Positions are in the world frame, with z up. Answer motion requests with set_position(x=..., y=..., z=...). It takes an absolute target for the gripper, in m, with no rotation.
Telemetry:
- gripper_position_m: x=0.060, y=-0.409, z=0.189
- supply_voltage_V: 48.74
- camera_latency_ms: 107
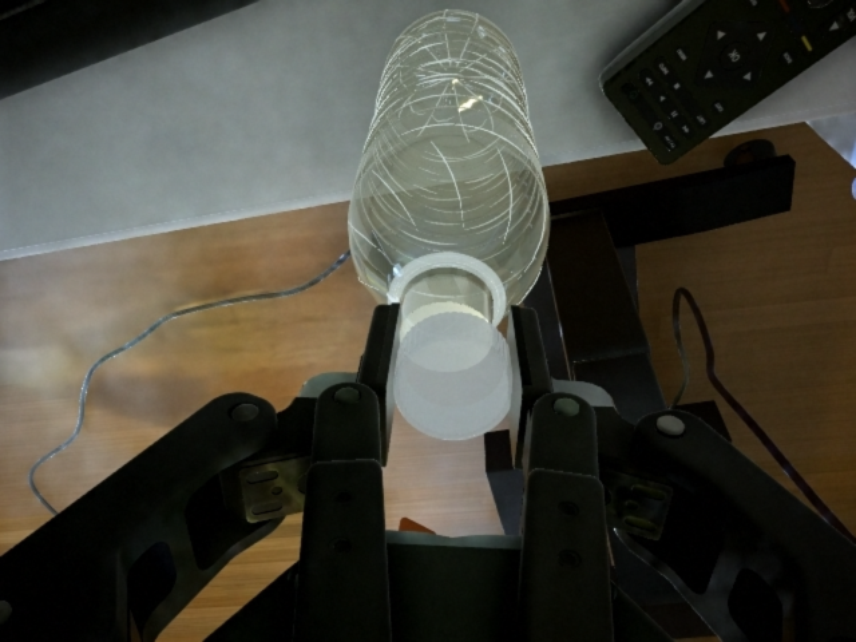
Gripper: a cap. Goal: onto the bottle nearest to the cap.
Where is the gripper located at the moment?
x=0.060, y=-0.409, z=0.189
